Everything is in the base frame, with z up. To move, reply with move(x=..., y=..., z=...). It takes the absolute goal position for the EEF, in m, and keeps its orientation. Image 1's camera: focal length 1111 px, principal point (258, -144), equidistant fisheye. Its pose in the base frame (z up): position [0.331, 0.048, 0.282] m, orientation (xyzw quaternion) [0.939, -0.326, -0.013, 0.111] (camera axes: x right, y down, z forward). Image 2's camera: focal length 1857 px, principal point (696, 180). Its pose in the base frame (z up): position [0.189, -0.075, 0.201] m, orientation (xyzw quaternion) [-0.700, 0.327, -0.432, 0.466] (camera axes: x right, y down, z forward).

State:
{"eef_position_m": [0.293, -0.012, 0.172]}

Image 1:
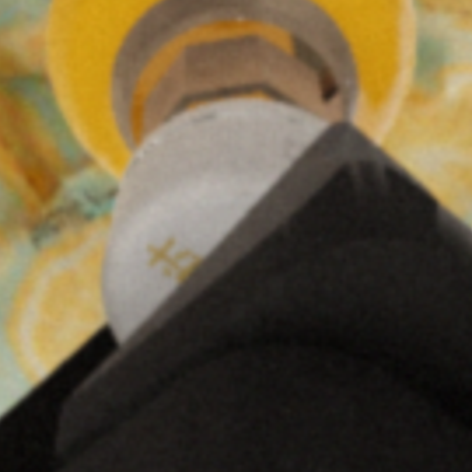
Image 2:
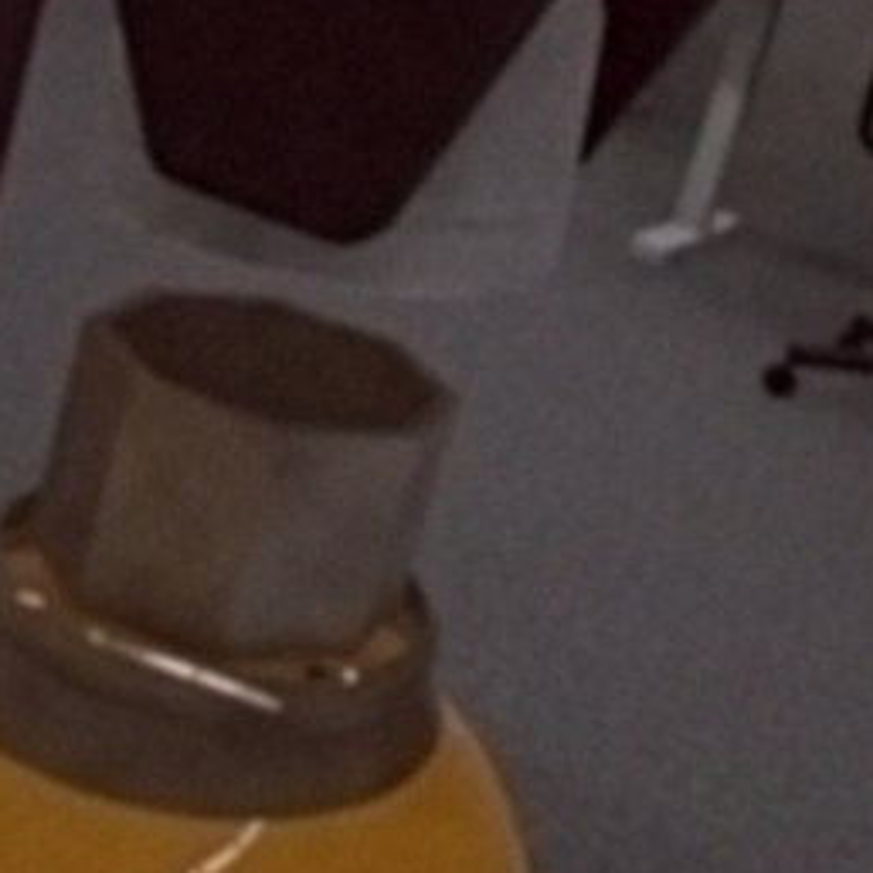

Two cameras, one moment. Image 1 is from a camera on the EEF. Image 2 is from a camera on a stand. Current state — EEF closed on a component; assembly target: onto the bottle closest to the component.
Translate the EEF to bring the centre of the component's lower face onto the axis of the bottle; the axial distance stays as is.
move(x=0.293, y=-0.011, z=0.172)
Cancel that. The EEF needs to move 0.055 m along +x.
move(x=0.348, y=-0.012, z=0.172)
